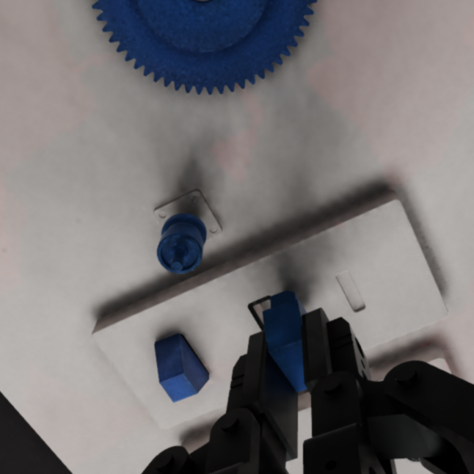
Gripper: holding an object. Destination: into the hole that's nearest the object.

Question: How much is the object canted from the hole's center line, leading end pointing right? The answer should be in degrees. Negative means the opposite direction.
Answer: -2.4
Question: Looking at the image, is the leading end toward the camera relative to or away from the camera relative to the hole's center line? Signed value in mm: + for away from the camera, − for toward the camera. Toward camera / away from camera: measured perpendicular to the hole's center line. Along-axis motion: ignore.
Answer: -7.8
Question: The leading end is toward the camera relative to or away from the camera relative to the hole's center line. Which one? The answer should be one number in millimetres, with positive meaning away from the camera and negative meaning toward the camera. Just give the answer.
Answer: -7.8
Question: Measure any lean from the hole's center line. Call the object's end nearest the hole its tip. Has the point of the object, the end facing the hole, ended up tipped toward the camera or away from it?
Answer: Toward the camera
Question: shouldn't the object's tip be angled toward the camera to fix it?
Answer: no
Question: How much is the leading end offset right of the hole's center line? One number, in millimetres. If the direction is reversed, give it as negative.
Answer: 5.4
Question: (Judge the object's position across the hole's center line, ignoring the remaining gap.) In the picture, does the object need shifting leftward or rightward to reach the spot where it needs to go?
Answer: It needs shifting leftward.
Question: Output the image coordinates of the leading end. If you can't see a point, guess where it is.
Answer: (291, 309)
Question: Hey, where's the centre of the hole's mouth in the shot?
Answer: (276, 321)
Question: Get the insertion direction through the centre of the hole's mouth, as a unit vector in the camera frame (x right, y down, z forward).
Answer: [-0.01, -0.45, 0.89]
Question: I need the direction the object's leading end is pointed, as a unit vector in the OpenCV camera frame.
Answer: [-0.06, -0.59, 0.81]
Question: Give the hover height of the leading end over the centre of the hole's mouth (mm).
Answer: 5.0
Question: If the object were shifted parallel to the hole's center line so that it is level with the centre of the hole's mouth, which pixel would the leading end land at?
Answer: (290, 301)
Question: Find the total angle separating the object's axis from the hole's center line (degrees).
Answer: 9.7
